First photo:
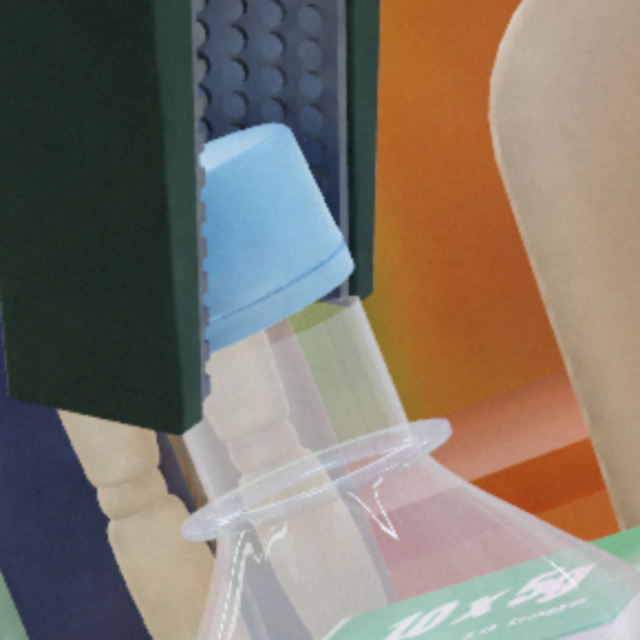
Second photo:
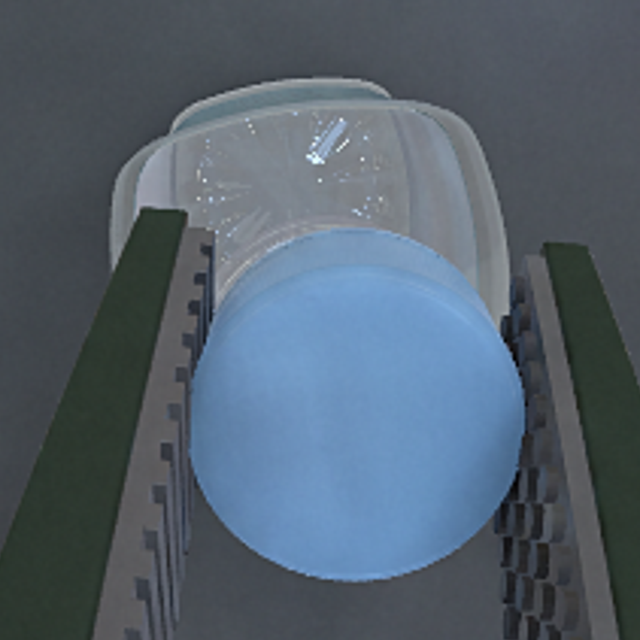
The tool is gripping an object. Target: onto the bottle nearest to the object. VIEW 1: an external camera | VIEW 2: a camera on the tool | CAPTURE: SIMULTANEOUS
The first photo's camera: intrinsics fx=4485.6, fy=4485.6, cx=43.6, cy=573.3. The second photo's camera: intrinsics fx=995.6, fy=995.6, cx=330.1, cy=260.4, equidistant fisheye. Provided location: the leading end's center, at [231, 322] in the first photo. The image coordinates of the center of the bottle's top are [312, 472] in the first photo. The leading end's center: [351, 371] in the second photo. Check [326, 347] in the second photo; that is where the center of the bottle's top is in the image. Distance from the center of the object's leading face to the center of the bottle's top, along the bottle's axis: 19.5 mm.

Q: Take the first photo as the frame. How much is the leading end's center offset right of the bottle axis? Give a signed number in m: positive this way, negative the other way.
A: -0.0022
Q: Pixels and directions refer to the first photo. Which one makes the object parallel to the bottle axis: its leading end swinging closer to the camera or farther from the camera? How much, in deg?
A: closer, 3°
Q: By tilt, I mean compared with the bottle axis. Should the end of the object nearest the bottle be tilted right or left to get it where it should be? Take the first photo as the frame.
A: left
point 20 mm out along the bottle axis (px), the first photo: [249, 314]
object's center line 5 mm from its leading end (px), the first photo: [214, 283]
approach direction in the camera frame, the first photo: [0.38, 0.92, 0.14]
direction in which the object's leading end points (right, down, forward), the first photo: [0.42, 0.89, 0.18]
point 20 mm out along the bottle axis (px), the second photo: [339, 403]
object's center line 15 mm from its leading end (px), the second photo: [356, 421]
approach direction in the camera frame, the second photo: [-0.07, -0.22, 0.97]
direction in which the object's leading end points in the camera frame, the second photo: [-0.01, -0.20, 0.98]
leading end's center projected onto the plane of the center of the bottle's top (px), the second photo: [337, 321]
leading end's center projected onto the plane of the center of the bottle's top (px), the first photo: [293, 476]
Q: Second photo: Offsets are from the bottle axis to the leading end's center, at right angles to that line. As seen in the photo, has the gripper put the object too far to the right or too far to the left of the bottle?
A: It has put it too far to the right.
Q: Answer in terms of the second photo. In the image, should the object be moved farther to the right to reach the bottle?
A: No
